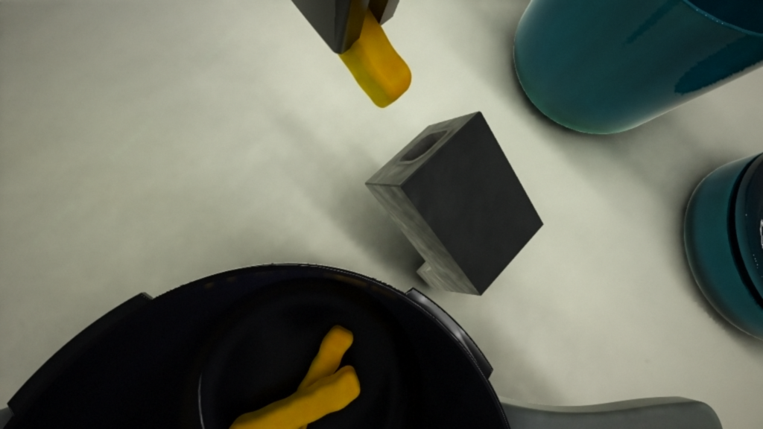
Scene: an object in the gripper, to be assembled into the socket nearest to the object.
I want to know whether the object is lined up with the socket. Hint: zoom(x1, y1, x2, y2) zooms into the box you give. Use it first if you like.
zoom(300, 10, 490, 200)
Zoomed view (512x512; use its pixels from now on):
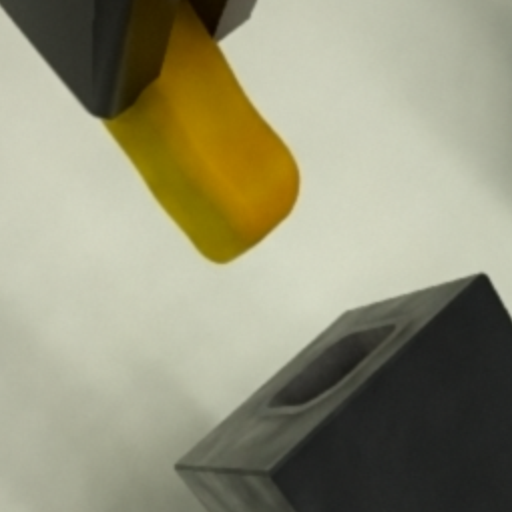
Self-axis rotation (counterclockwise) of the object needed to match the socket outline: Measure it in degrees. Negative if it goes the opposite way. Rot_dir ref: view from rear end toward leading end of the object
-8
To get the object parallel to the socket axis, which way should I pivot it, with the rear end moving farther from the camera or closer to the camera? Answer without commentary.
Farther
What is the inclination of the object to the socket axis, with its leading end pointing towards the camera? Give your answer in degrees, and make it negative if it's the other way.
-2
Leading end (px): [260, 242]
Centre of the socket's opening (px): [329, 367]
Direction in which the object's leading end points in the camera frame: [0.56, 0.74, 0.38]
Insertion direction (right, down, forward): [0.59, 0.73, 0.35]
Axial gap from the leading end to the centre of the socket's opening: 16.9 mm
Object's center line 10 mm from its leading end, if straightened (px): [210, 166]
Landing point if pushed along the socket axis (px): [337, 358]
